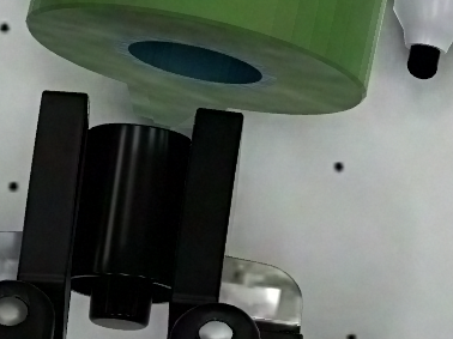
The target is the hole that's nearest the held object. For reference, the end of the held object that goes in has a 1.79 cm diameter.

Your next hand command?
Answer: Swing the held object's rear end 6° left, pivoting on its leading end. Shift the held object 5 mm right and 1 mm away from the camera. Then guide it straight in.

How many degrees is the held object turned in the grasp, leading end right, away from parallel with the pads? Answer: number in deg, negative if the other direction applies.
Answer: 0
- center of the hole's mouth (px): (195, 62)
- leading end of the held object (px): (140, 136)
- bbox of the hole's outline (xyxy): [127, 40, 262, 84]
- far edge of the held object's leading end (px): (138, 149)
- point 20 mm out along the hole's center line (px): (165, 192)
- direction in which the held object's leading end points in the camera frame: [0.11, -0.96, 0.27]
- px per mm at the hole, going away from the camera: 1.6

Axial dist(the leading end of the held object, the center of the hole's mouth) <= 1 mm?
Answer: no
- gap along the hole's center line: 13 mm
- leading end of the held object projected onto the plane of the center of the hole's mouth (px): (159, 52)
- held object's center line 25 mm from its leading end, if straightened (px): (103, 301)
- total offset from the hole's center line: 6 mm
